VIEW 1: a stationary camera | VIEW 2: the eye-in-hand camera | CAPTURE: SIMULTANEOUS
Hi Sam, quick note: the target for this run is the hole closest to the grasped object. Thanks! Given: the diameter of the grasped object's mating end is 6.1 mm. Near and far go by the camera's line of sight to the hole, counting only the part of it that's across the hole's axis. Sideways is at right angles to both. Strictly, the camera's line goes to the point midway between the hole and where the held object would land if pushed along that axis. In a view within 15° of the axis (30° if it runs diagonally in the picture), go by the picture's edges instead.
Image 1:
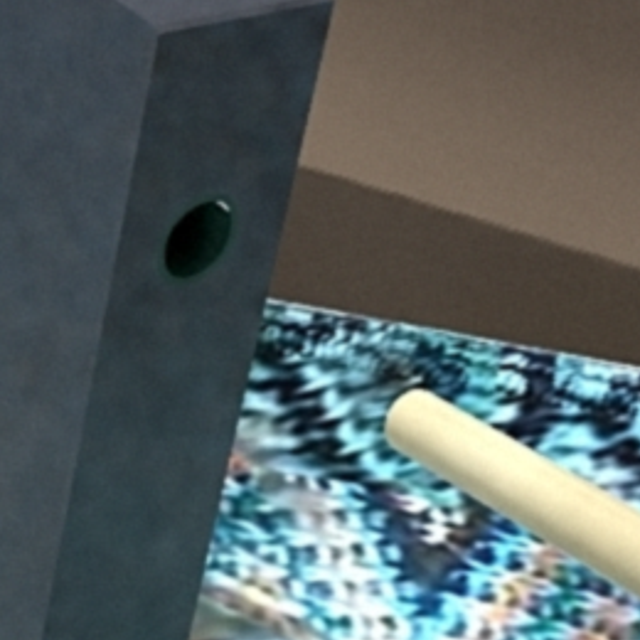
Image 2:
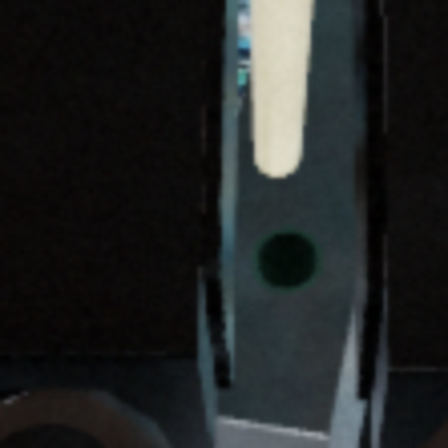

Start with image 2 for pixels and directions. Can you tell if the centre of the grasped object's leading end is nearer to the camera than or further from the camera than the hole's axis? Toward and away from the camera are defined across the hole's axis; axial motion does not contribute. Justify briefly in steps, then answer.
Image 2: leading end at (277, 156), hole at (287, 260)
Image 1: leading end at (403, 415), hole at (198, 239)
Let g be the gap along the axis, d the offset away from image 2's camera, and s the offset to the right in image 2
s ≈ 0.2 mm
In image 2 it looks 13.4 mm out along the axis: 0.39 g + 0.92 d = 13.4
In image 1 it looks 24.4 mm out along the axis: 0.79 g + 0.5 d - 0.36 s = 24.4
Solving: g = 29.7 mm, d = 2.0 mm
=> Further

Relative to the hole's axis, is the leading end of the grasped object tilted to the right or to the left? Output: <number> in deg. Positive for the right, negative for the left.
-2

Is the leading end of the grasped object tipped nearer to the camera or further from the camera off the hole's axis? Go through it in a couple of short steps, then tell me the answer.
If it were straight, the grasped object would be seen about 25° from end-on
It's seen about 14° from end-on
Its back end leans 25 - 14 = 11° nearer to the camera, so its leading end points further from the camera
=> Further
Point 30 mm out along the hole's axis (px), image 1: (407, 399)
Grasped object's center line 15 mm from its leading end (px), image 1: (513, 479)
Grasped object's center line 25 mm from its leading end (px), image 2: (278, 105)
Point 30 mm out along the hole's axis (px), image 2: (277, 169)
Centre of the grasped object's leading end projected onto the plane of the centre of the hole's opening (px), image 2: (286, 246)
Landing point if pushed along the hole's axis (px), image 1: (197, 257)
